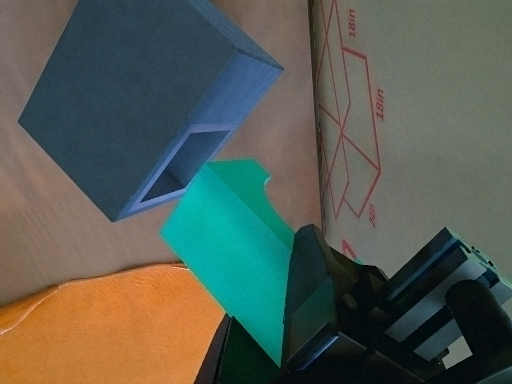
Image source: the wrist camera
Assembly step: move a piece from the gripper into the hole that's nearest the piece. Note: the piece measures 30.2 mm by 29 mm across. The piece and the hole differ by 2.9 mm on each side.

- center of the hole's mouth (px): (187, 164)
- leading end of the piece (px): (207, 193)
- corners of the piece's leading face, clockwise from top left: (202, 161), (252, 157), (211, 217), (157, 232)
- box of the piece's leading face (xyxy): [157, 157, 252, 232]
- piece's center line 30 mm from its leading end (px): (268, 257)
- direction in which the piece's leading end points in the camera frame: [-0.68, -0.67, 0.30]
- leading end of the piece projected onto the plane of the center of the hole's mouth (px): (167, 153)

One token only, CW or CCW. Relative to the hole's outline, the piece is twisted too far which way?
CCW

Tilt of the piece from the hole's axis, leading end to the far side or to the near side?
far side

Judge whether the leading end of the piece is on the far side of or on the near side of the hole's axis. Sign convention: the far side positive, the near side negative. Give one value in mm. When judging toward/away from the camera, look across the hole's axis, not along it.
-25

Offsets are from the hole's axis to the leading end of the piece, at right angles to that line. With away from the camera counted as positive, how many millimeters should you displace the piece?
25 mm

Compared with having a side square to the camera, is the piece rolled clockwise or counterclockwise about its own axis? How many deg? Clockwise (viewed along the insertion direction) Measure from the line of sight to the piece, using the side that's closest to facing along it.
counterclockwise, 31 deg
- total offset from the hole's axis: 25 mm
